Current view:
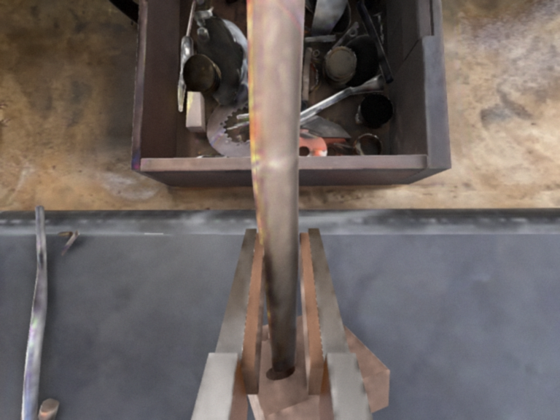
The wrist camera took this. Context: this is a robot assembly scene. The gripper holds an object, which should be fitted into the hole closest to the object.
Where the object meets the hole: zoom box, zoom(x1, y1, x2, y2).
zoom(210, 290, 330, 410)
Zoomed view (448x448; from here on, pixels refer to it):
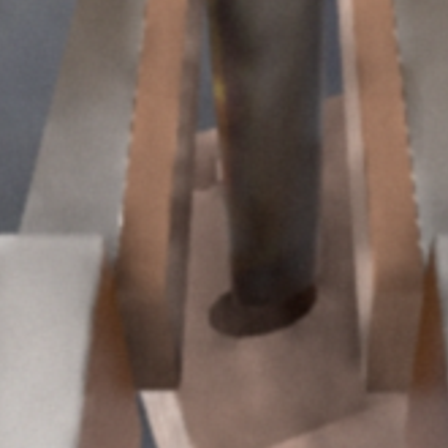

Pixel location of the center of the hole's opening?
(263, 305)

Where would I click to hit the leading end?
(275, 287)

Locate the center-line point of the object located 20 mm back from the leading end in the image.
(274, 158)

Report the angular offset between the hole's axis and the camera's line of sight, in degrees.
48

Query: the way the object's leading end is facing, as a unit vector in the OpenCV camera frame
[0.02, 0.92, 0.40]

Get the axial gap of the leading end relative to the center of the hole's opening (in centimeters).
0.28

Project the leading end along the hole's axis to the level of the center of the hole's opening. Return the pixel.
(277, 307)

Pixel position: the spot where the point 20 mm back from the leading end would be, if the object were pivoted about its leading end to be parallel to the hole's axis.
(267, 134)

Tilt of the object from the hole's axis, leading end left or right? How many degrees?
1 degree left

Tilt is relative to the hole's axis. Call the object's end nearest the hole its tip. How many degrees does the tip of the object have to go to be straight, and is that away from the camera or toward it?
11°, toward the camera

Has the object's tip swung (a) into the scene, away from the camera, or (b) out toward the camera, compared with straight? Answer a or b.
a

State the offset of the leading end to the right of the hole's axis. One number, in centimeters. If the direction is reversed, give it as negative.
0.16

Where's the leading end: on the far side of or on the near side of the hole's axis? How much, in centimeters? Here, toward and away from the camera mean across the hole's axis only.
0.05 cm to the near side
